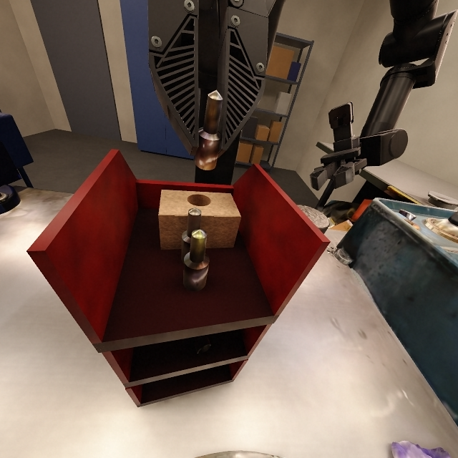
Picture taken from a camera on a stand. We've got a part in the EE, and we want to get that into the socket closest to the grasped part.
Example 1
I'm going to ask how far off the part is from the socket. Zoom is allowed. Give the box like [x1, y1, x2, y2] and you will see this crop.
[130, 60, 310, 240]
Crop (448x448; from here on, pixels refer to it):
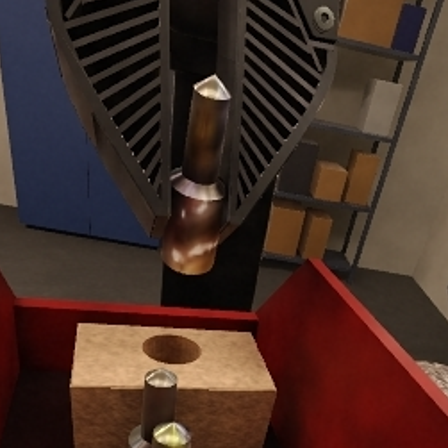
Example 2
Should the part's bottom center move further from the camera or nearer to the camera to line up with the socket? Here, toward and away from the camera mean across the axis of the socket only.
Nearer
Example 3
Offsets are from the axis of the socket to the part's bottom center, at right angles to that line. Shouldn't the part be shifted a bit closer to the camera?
Yes
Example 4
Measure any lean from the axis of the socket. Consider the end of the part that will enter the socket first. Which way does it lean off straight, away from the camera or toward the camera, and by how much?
Away from the camera, 16°
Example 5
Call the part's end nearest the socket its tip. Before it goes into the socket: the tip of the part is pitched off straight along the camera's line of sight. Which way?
Away from the lens
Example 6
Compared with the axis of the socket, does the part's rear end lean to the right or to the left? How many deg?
Right, 2 degrees
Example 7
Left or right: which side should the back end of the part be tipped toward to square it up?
Left
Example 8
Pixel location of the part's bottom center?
(187, 257)
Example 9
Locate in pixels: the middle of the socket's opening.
(172, 348)
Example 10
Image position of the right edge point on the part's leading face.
(213, 262)
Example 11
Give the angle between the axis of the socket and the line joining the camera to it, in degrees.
60 degrees
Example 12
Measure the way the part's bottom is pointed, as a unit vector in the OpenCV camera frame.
[-0.23, 0.57, 0.79]
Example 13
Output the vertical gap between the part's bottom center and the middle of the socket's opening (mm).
27.4 mm
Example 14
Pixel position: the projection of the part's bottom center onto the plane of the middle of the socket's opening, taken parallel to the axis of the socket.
(179, 342)
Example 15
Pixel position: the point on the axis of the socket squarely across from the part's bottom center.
(179, 262)
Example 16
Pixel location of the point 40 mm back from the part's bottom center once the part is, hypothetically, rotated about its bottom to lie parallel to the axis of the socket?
(204, 86)
